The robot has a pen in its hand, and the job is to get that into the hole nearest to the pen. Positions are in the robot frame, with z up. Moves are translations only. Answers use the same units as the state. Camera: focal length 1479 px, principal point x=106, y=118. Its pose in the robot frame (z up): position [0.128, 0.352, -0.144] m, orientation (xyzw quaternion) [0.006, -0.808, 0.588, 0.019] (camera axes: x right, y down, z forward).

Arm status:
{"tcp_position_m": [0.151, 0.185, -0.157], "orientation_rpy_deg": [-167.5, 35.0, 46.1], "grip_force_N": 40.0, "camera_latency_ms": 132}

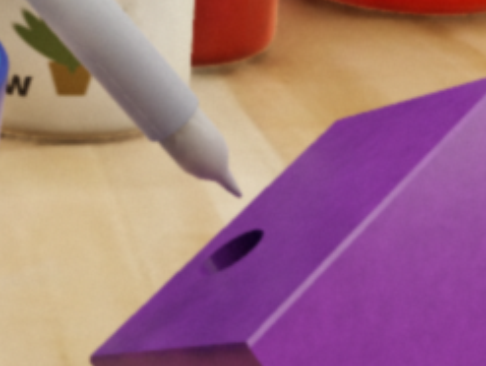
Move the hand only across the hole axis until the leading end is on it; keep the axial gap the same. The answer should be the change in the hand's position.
[0.004, -0.004, -0.004]
